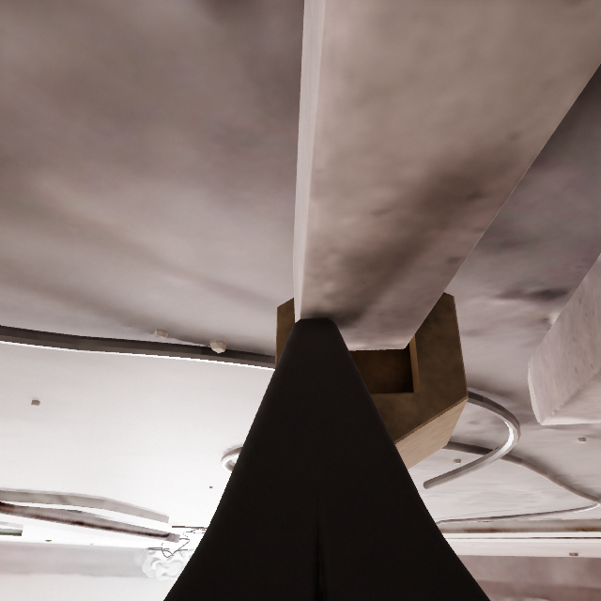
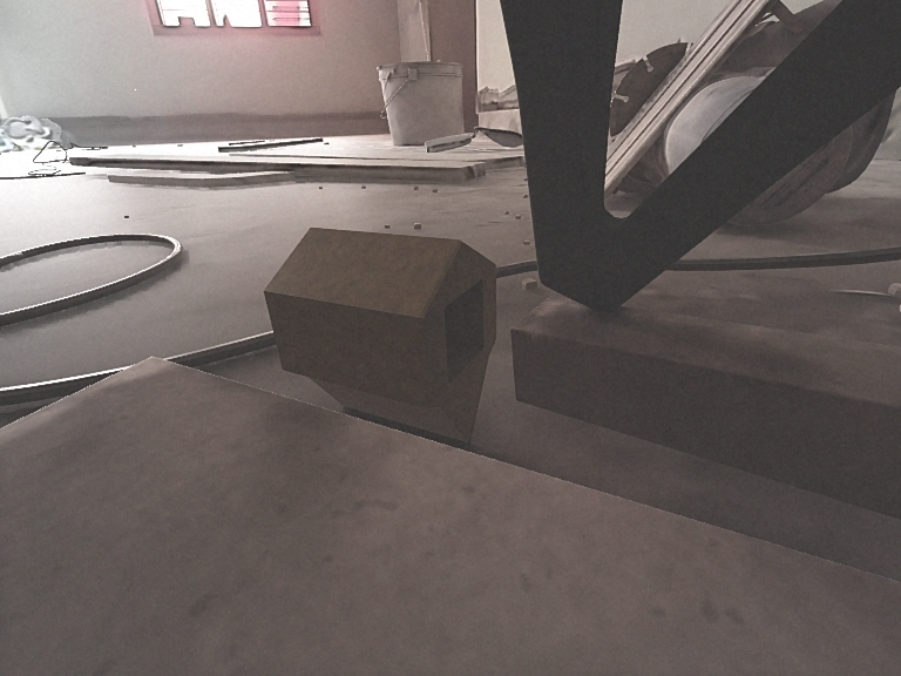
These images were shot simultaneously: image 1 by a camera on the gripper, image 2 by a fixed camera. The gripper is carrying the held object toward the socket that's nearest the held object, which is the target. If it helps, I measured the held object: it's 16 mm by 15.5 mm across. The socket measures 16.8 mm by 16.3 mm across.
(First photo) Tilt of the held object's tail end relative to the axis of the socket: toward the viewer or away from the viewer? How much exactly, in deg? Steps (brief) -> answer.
Leading end at (347, 302)
30 mm back along its center line: (382, 182)
If it were straight, that would be at (325, 170)
The difference has a component of 17.1 px toward the viewer
At about 7.83 px/mm, that's 17.1 / 7.83 = 2.2 mm
Its tail end leans asin(2.2 / 30) = 4° that way, so its leading end points away from the viewer
Final answer: 4 degrees toward
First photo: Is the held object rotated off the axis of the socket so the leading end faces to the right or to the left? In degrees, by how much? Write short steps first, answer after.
Leading end at (347, 302)
30 mm back along its center line: (382, 182)
If it were straight, that would be at (325, 170)
The difference has a component of 54.5 px to the right
At about 10.09 px/mm, that's 54.5 / 10.09 = 5.4 mm
Its tail end leans asin(5.4 / 30) = 10° that way, so its leading end points to the left
Final answer: 10 degrees left
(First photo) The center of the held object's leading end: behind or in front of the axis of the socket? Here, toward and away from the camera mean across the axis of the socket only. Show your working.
The first photo: leading end at (347, 302), socket at (366, 348)
The second photo: leading end at (532, 346), socket at (466, 330)
Let g be the gap along the axis, d the offset away from the first photo's camera, and s the offset to the right in the first photo
s ≈ -2.0 mm
In the first photo it looks 7.0 mm out along the axis: 0.37 g + 0.93 d + 0.03 s = 7.0
In the second photo it looks 13.2 mm out along the axis: 0.91 g + 0.22 d - 0.35 s = 13.2
Solving: g = 13.2 mm, d = 2.4 mm
Final answer: Behind
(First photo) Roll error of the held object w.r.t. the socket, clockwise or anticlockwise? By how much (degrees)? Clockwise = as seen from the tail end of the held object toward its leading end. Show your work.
Across its leading end, its midline runs from (294, 304) to (399, 301)
Matched to the socket, that would run from (294, 302) to (399, 303)
So it's rolled about 2° anticlockwise
Final answer: 2 degrees anticlockwise
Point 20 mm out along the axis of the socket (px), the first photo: (360, 294)
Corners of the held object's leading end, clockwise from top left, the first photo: (292, 258), (393, 256), (405, 350), (296, 353)
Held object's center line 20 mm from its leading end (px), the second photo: (637, 370)
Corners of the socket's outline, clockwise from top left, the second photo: (443, 307), (482, 278), (484, 348), (448, 385)
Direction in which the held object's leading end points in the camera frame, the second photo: [-0.78, -0.19, 0.60]
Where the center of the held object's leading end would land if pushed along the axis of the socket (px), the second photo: (471, 335)
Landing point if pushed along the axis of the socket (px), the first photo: (352, 336)
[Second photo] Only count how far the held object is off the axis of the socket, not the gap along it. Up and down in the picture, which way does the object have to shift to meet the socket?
Up
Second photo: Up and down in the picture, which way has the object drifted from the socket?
Down
